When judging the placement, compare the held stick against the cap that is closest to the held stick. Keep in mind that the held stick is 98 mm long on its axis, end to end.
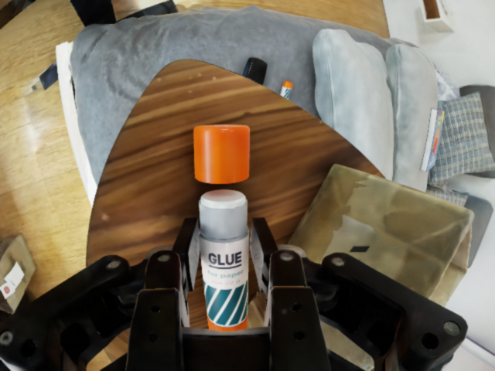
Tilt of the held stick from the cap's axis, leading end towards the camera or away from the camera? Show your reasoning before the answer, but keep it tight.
Leading end at (223, 194)
50 mm back along its center line: (225, 276)
If it were straight, that would be at (225, 273)
The difference has a component of 2.6 px towards the camera
At about 1.06 px/mm, that's 2.6 / 1.06 = 2.5 mm
Its tail end leans asin(2.5 / 50) = 3° that way, so its leading end points away from the camera
Answer: Away
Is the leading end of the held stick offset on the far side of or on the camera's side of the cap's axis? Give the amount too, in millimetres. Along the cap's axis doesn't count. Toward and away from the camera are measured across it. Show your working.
Leading end at (223, 194), cap at (222, 176)
Gap along the axis ≈ 8.7 mm
Pushed straight in, it lands at (222, 178)
Its miss has a component of 2.0 px towards the camera
Scale that way ≈ 0.53 px/mm
Offset = 2.0 / 0.53 = 3.8 mm
Answer: 3.8 mm to the camera's side
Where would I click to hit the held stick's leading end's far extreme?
(222, 188)
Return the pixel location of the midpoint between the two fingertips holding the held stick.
(223, 233)
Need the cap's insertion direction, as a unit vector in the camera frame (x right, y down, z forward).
[0.01, -0.95, -0.30]
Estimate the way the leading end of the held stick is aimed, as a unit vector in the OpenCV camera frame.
[0.01, -0.97, -0.25]
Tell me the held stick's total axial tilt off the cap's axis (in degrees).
3
